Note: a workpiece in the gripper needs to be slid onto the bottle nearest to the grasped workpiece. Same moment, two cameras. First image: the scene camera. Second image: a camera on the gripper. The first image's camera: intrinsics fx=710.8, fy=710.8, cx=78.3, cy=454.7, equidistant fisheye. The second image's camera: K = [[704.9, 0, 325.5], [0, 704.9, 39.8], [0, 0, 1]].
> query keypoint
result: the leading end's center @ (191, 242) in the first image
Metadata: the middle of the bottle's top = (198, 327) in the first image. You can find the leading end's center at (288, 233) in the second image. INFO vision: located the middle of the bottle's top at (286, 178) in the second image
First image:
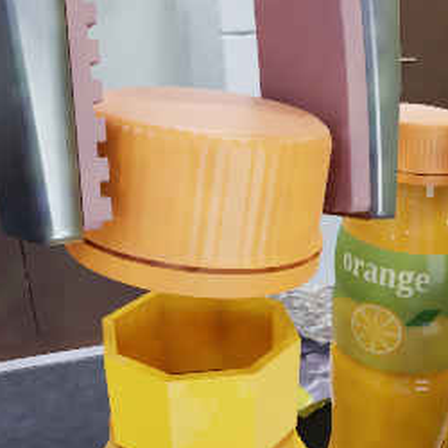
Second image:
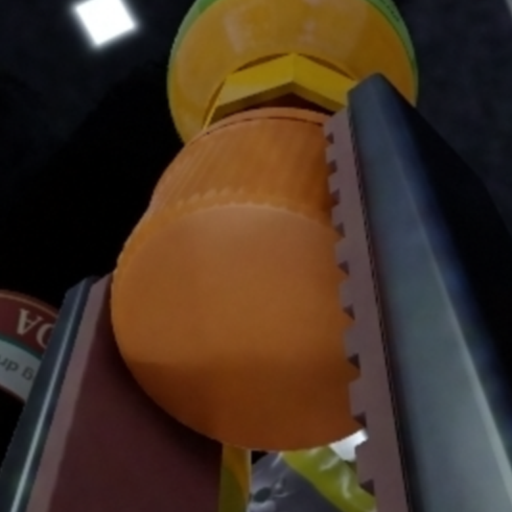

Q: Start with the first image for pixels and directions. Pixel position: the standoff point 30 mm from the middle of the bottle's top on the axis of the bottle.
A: (181, 98)

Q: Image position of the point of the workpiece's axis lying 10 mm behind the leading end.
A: (199, 166)

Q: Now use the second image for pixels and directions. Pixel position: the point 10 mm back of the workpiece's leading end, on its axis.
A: (272, 286)

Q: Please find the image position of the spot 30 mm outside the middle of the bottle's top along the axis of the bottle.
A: (276, 321)

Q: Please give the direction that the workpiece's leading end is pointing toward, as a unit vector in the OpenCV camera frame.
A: [0.12, -0.29, 0.95]

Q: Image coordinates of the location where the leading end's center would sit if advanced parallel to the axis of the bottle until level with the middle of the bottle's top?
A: (291, 190)

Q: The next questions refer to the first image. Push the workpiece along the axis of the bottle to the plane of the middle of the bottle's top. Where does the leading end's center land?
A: (196, 320)

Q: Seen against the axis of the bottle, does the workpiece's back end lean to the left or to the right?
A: right

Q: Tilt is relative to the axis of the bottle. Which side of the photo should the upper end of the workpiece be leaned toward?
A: The left.

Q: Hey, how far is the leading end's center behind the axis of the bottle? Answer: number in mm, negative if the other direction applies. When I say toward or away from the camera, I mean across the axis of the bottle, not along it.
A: 1.9

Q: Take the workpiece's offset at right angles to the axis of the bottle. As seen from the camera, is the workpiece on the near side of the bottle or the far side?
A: far

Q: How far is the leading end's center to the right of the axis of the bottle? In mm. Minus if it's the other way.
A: -0.1

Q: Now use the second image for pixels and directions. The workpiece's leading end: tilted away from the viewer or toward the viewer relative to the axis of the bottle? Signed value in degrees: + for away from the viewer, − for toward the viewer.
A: -3

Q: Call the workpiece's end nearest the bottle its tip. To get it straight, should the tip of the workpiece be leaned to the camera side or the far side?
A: Lean it 3° to the far side.
